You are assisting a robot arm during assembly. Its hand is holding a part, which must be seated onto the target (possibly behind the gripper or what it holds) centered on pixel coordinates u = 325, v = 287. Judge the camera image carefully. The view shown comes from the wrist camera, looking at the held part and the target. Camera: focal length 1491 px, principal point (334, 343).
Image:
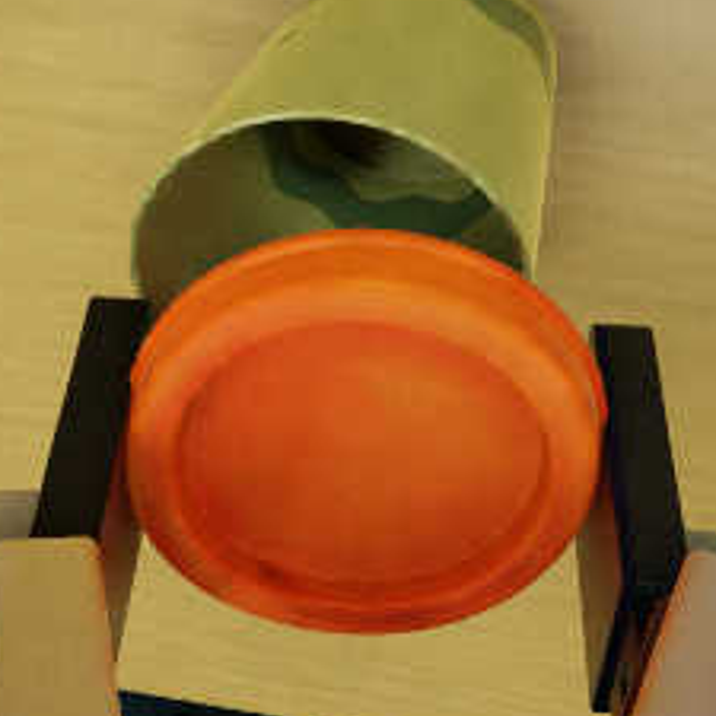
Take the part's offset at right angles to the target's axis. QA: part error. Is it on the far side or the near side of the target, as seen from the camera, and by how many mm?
Far side, 9 mm
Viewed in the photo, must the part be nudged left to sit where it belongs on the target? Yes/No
Yes
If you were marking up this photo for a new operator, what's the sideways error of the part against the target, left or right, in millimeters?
Right, 8 mm
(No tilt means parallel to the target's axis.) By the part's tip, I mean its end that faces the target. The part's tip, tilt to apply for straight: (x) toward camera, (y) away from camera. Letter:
x
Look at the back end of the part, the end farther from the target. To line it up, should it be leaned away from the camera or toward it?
Away
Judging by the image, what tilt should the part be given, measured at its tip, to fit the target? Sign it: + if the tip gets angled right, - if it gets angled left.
5°
